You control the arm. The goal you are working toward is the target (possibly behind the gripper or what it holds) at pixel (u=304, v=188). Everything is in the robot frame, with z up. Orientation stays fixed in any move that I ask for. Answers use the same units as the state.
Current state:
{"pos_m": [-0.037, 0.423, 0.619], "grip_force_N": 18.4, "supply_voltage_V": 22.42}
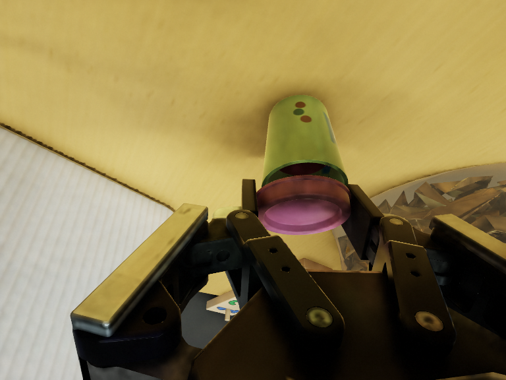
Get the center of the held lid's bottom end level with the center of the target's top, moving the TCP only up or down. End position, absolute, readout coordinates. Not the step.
[-0.037, 0.423, 0.611]
